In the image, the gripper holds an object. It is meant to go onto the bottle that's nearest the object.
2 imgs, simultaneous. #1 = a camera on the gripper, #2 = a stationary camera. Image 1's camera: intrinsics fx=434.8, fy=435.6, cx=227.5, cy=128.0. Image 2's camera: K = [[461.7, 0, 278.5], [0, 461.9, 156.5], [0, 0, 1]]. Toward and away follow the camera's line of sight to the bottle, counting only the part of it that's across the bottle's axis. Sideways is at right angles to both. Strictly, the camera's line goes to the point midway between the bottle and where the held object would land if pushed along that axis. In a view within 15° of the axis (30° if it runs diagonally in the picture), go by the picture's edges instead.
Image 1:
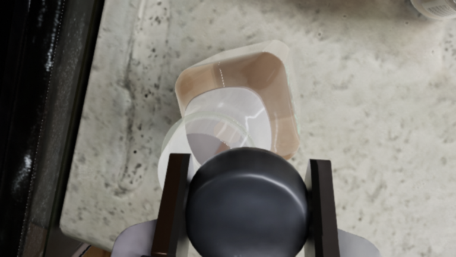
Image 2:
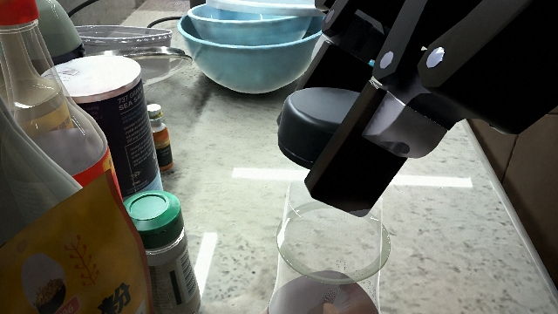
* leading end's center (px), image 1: [247, 199]
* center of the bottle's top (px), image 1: [199, 175]
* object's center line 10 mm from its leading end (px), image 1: [246, 216]
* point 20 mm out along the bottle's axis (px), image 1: [184, 198]
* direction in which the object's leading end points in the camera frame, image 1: [0.07, -0.39, 0.92]
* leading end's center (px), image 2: [333, 148]
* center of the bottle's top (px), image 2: [334, 194]
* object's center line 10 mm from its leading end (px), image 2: [338, 122]
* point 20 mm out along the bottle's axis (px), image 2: [338, 141]
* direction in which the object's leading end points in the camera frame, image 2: [-0.12, 0.88, 0.46]
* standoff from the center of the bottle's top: 5.2 mm
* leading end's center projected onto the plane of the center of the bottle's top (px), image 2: [332, 161]
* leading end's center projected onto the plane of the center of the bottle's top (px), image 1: [249, 193]
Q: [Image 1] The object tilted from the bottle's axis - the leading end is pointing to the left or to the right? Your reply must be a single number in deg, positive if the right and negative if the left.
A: -8
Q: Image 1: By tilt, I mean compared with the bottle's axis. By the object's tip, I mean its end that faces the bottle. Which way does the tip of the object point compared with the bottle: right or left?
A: Left
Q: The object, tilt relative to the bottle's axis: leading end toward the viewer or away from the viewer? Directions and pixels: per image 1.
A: toward
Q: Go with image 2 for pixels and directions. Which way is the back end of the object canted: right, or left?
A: It's canted right.
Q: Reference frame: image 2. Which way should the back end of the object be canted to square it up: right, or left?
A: It should be canted left.
